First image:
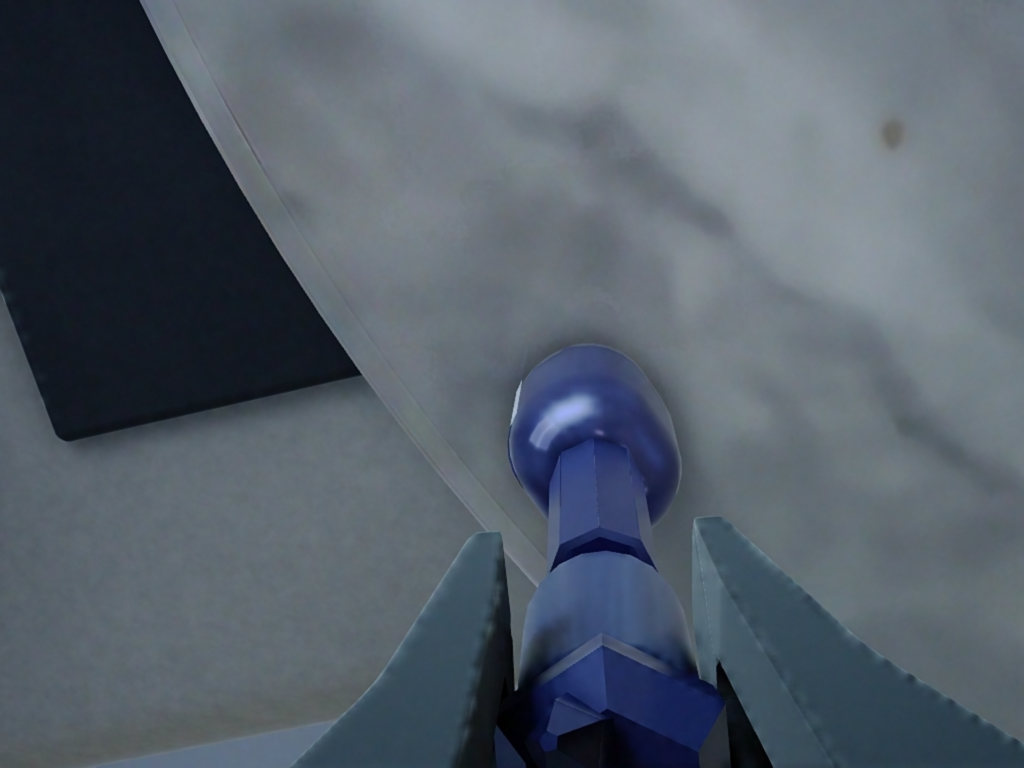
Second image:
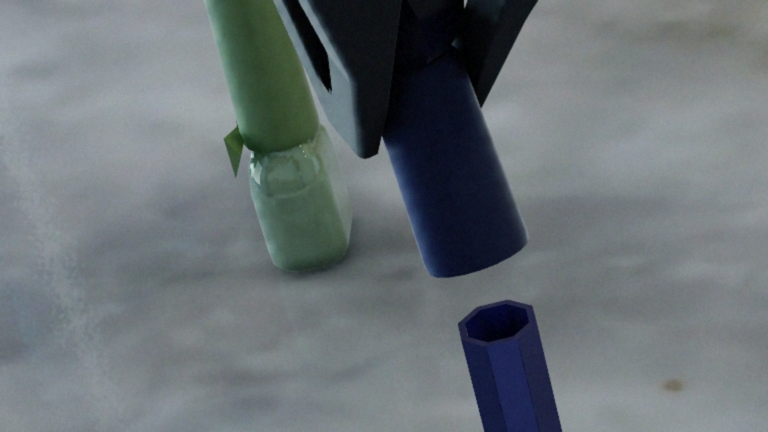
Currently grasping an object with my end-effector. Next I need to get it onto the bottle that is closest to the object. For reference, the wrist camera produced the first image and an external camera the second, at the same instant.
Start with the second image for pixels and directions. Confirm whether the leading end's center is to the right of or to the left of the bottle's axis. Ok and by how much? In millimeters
0 mm

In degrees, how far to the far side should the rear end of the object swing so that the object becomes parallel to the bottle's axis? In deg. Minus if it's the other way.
-14

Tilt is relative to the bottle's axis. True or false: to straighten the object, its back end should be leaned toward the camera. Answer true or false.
true

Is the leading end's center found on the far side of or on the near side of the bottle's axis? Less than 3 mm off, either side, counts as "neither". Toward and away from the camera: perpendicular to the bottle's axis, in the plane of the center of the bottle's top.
neither

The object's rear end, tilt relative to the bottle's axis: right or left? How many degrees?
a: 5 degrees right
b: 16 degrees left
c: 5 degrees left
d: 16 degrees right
c

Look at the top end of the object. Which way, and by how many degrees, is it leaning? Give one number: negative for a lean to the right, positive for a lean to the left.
+5°
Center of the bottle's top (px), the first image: (602, 578)
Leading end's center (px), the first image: (604, 629)
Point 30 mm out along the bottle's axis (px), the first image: (607, 695)
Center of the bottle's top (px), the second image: (496, 322)
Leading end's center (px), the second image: (477, 254)
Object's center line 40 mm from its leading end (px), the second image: (409, 61)
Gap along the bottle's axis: 15 mm
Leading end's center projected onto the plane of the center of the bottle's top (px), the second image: (495, 321)
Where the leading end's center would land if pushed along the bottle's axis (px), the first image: (602, 575)
